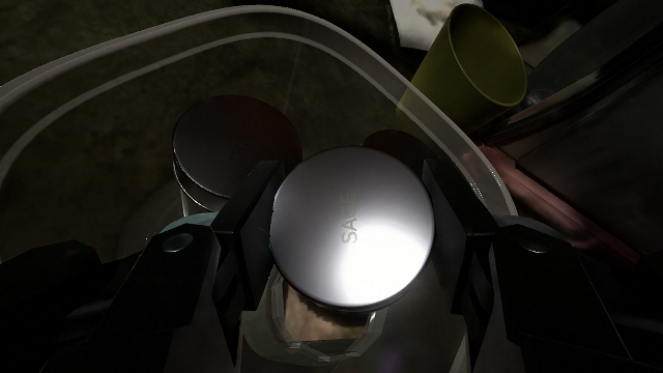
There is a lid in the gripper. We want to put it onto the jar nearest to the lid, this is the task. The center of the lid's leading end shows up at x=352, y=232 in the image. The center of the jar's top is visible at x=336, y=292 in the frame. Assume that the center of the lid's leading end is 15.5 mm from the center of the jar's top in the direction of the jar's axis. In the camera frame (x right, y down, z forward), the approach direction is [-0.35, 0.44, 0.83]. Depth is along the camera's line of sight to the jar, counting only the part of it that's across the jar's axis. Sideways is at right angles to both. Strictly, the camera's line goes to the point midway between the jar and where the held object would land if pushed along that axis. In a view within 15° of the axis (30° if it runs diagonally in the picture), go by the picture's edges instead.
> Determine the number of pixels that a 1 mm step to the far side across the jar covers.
3.0
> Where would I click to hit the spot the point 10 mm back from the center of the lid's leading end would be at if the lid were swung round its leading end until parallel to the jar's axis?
x=367, y=220
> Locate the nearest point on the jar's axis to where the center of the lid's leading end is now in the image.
x=356, y=284
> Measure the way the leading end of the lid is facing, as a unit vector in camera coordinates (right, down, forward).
[0.13, 0.40, 0.91]
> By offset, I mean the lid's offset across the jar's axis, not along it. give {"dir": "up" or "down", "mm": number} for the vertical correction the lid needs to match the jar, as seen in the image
{"dir": "down", "mm": 13}
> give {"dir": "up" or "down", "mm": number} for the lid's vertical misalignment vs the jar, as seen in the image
{"dir": "up", "mm": 13}
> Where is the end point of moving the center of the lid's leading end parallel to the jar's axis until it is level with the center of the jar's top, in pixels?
x=333, y=246
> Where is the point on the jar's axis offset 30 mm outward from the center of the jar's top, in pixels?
x=382, y=273
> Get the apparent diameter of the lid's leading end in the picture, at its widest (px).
152 px
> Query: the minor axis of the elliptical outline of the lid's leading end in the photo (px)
148 px
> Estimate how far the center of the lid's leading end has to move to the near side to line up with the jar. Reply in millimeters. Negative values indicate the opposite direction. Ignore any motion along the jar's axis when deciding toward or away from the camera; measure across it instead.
7
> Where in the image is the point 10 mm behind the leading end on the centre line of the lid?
x=349, y=222
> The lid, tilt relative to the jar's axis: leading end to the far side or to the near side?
Far side
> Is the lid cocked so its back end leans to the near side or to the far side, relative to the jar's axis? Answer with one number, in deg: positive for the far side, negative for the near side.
-26
